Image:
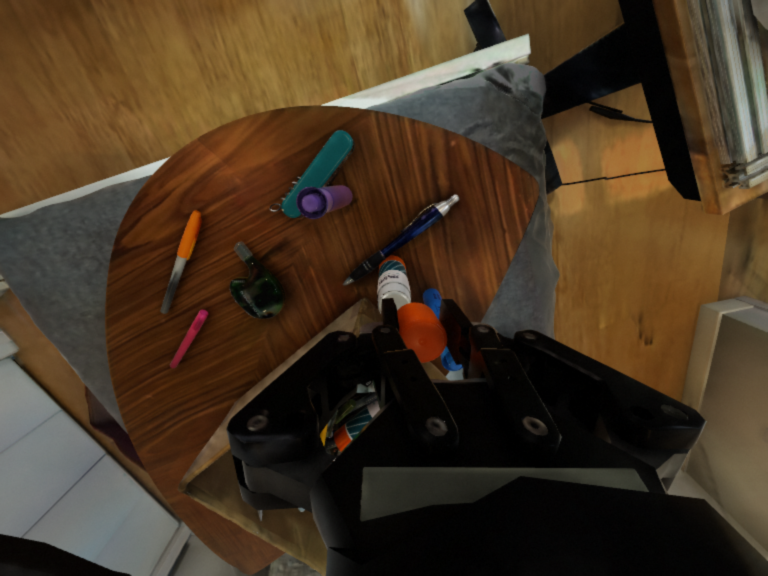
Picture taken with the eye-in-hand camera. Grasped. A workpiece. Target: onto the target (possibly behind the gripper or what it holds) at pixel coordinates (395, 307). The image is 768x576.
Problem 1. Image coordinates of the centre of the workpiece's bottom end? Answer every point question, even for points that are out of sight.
(414, 322)
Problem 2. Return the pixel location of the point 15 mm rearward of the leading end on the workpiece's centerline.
(418, 333)
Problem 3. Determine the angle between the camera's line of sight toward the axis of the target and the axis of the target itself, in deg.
25
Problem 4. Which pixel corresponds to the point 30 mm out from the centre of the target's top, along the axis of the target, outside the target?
(395, 327)
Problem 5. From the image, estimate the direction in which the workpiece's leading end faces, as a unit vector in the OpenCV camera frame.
[-0.05, -0.28, 0.96]
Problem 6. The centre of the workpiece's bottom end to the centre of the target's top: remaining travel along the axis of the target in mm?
29 mm
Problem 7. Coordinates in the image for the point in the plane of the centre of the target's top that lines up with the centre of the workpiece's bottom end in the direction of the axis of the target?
(411, 303)
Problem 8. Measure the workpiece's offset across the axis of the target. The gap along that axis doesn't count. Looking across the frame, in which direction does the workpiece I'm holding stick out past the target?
To the right.
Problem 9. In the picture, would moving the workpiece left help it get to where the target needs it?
Yes
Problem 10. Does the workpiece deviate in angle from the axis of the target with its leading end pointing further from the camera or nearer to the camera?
Further
